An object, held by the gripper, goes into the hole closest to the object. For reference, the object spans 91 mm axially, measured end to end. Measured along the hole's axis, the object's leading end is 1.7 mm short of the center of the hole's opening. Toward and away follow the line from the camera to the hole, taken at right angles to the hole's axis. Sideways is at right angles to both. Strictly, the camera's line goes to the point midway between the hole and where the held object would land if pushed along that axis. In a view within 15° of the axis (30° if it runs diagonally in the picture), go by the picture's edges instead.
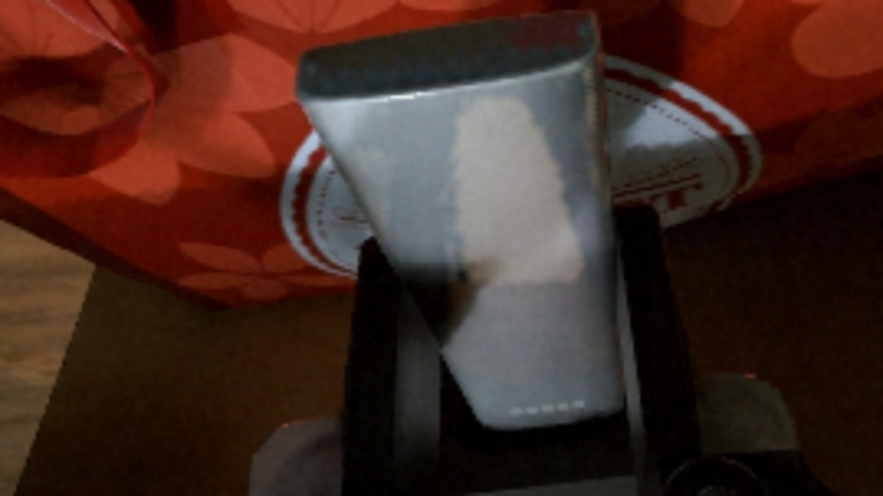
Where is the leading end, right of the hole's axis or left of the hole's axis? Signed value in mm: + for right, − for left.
5.2
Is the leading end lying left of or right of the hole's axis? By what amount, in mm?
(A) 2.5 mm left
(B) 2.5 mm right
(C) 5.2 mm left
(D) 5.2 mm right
D
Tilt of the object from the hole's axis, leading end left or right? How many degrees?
1 degree left
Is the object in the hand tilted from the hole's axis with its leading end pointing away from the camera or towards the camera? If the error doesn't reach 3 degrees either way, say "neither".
neither
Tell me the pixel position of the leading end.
(551, 403)
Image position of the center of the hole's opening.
(531, 421)
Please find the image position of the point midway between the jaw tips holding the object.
(515, 257)
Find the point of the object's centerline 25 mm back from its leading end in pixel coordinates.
(535, 350)
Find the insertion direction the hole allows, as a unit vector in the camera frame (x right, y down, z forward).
[0.11, 0.53, 0.84]
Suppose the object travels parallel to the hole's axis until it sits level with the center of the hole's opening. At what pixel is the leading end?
(552, 406)
